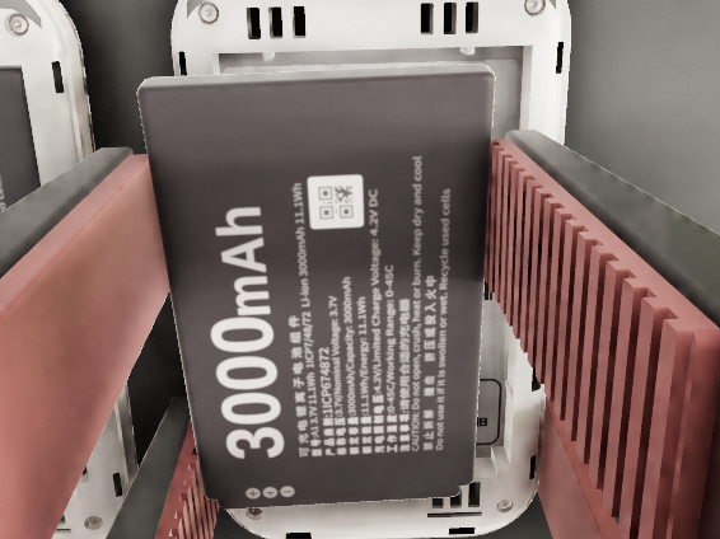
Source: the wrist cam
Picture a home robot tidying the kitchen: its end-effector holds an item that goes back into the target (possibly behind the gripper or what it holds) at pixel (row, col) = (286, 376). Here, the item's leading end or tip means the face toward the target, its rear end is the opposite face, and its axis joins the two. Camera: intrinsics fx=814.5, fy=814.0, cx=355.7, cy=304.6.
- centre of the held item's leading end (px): [329, 303]
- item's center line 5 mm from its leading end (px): [330, 319]
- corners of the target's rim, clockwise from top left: [209, 51], [534, 42], [511, 476], [247, 484]
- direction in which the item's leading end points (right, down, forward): [-0.05, -0.50, 0.87]
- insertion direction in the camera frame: [-0.02, -0.37, 0.93]
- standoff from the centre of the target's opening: 6.8 mm
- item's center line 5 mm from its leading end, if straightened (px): [329, 315]
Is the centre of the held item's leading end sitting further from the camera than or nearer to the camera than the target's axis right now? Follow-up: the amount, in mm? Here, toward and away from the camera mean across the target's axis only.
0.0 mm
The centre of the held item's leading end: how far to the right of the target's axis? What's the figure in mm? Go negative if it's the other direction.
-8.0
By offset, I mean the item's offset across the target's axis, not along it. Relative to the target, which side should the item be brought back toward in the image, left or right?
Right
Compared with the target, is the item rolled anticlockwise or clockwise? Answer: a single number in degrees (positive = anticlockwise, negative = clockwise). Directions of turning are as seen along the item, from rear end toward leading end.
+1
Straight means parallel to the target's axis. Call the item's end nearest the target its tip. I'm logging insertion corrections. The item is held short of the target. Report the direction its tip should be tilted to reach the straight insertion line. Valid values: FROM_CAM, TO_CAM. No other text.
FROM_CAM
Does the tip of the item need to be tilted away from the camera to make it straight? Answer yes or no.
yes
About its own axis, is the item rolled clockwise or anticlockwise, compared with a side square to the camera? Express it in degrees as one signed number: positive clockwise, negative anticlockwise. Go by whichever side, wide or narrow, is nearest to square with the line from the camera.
-1
